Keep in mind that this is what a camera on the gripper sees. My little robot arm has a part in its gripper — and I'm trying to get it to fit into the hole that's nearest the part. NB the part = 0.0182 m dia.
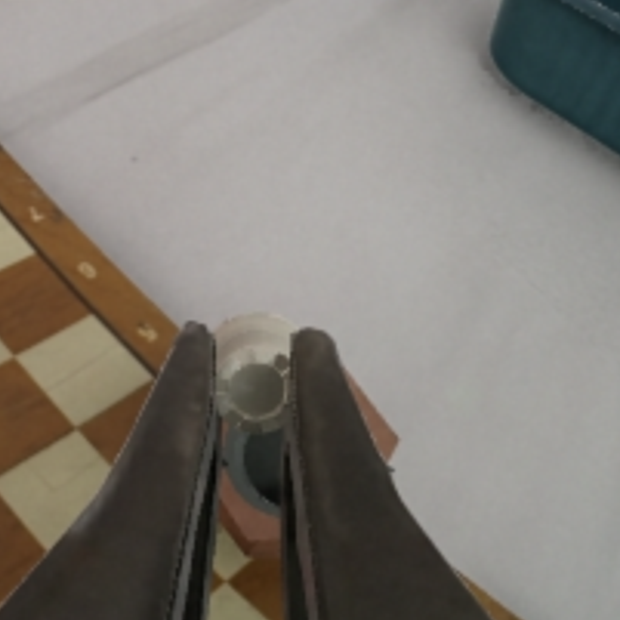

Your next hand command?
Swing the part's rear end 6° to the left and 17° toward the top of the picture, pivoting on its leading end. Move the part 3.0 mm to the right and 9.4 mm toward the bottom of the picture. Then slide it straight in.
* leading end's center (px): (257, 369)
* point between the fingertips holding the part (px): (258, 353)
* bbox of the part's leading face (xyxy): [197, 312, 316, 426]
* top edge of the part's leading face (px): (256, 311)
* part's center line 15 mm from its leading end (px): (257, 381)
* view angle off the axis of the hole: 7°
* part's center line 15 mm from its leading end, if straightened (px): (244, 348)
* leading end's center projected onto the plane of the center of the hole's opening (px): (277, 404)
